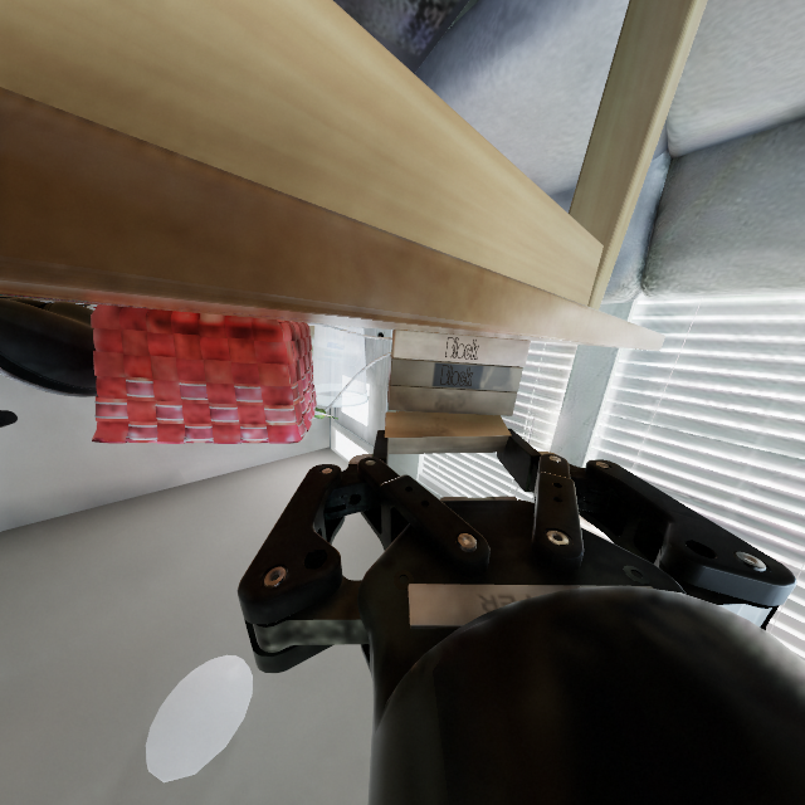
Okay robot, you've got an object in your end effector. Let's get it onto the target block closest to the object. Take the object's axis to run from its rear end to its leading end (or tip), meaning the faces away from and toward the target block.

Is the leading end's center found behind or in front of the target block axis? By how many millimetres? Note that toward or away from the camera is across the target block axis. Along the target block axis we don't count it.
Can't tell exactly from this view: somewhere between 8 mm in front and 5 mm behind. I'd look again from closer, or from another side.
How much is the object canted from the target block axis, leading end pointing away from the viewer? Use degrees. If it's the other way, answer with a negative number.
-21
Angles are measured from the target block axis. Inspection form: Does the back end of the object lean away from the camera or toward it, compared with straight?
The back end leans 21° away from the camera.
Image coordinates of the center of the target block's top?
[446, 407]
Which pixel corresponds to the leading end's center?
[445, 422]
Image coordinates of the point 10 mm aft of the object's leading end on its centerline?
[443, 434]
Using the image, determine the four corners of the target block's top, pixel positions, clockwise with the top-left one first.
[386, 398], [494, 404], [513, 416], [388, 410]
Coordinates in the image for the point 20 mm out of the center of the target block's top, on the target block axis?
[443, 436]
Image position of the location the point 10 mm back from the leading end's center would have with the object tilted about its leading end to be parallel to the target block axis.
[443, 437]
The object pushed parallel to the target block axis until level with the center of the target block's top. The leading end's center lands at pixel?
[447, 409]
